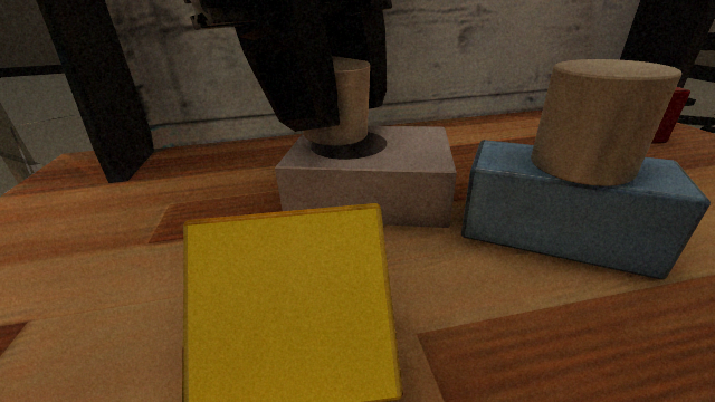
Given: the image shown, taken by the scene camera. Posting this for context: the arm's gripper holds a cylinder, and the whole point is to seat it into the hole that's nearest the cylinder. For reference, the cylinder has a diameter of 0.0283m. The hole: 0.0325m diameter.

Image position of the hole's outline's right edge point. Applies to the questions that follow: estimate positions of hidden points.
(386, 141)

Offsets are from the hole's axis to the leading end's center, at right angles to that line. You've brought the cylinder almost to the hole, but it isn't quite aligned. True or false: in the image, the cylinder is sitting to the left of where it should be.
True

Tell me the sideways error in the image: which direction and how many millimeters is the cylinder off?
Left, 5.5 mm

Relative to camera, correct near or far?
Near

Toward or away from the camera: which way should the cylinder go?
Toward the camera

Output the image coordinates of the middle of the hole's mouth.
(348, 143)

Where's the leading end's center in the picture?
(335, 133)

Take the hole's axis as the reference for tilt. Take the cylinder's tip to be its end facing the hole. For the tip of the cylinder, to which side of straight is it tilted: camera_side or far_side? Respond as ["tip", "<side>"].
["tip", "far_side"]

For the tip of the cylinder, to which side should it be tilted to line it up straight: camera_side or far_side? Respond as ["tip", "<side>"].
["tip", "camera_side"]

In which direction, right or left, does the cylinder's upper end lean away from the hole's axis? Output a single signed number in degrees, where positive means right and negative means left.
3

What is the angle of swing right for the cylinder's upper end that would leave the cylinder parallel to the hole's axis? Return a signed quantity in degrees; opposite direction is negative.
-3

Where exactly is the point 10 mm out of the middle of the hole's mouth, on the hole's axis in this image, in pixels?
(347, 120)

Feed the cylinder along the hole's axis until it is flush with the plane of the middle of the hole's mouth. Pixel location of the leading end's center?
(335, 137)

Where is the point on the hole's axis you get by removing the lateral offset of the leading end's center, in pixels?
(348, 138)

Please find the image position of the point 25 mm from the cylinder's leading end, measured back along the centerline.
(334, 74)

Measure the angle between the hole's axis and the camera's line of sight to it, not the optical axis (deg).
69°

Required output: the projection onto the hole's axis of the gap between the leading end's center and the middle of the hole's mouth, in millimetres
2.2 mm
